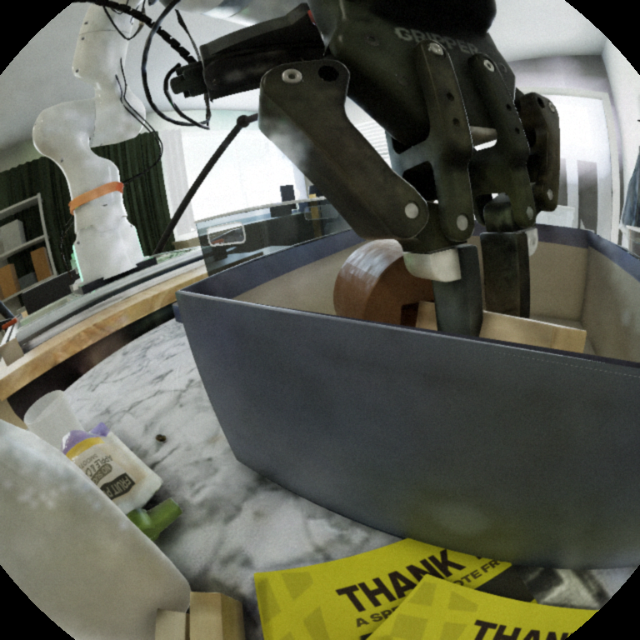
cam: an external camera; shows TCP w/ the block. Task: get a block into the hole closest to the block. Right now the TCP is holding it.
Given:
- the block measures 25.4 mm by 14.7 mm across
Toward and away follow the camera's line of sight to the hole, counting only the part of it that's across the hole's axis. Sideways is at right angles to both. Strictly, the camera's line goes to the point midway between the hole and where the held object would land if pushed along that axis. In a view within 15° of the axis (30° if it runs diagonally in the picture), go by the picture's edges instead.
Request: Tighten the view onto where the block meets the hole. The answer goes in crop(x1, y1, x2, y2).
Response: crop(390, 240, 640, 490)
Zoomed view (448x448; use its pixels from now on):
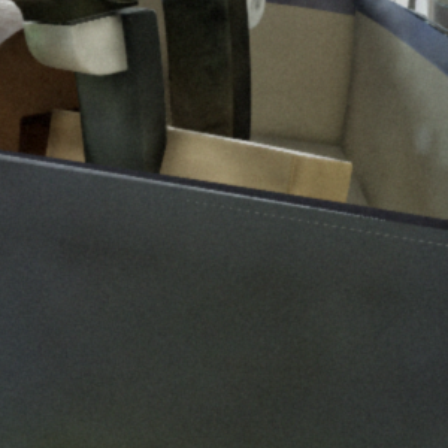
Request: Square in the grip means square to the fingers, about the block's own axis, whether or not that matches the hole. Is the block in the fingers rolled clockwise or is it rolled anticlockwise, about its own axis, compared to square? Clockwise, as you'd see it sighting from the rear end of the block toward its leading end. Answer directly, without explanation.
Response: Clockwise
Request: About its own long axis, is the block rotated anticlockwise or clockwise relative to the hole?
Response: Clockwise
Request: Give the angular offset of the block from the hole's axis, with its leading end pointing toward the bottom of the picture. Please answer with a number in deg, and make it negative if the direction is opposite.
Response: 10
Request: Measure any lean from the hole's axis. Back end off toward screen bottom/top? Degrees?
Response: Toward screen top, 10°
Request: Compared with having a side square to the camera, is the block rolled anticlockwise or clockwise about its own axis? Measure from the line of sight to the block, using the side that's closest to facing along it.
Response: Anticlockwise
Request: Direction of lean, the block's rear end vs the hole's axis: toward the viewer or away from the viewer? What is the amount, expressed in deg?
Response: Toward, 10 deg
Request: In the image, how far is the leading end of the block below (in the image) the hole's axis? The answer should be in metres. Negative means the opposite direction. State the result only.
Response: -0.0035
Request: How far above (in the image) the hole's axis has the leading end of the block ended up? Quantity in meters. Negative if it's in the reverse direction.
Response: 0.0035
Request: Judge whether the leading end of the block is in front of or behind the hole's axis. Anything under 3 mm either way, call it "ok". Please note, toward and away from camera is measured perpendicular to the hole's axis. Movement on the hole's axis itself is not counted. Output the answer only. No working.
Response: Behind
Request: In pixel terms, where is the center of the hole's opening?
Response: (58, 136)
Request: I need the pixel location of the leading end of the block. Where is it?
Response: (84, 139)
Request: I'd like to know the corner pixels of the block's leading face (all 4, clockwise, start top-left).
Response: (51, 108), (121, 118), (113, 166), (44, 161)
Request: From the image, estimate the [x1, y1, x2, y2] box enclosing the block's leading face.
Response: [44, 108, 121, 166]
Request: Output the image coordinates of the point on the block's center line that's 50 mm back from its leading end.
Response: (215, 172)
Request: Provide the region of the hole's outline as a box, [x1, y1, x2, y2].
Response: [17, 104, 96, 170]
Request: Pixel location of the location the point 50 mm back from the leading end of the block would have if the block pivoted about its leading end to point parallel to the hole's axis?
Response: (214, 222)
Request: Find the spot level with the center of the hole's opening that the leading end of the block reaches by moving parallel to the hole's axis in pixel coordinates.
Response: (72, 132)
